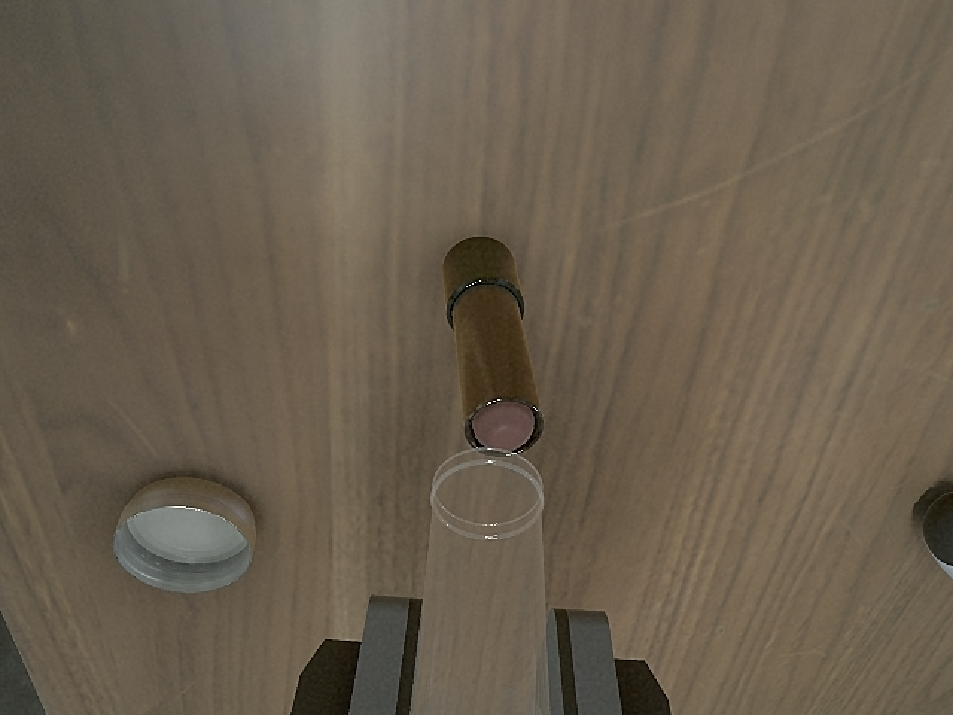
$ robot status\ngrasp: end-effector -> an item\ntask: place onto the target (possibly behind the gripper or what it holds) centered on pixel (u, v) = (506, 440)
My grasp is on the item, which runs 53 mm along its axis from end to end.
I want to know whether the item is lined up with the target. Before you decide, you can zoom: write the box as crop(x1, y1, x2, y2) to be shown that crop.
crop(340, 300, 660, 620)
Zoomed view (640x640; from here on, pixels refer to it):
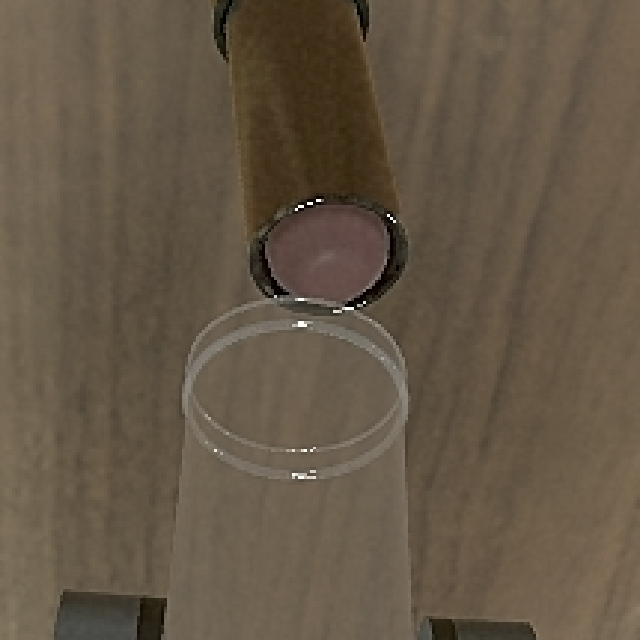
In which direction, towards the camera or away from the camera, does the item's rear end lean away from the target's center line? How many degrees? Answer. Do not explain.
1 degree towards
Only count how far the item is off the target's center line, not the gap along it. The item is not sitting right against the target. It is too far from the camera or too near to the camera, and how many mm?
Too near to the camera, by 4.8 mm.
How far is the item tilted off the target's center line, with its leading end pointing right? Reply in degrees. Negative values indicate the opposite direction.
6
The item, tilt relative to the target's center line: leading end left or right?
right
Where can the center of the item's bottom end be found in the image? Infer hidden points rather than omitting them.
[295, 376]
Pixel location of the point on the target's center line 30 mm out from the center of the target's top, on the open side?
[376, 551]
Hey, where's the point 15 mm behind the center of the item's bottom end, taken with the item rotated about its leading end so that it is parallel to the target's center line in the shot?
[314, 524]
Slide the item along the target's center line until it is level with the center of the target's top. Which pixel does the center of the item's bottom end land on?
[280, 250]
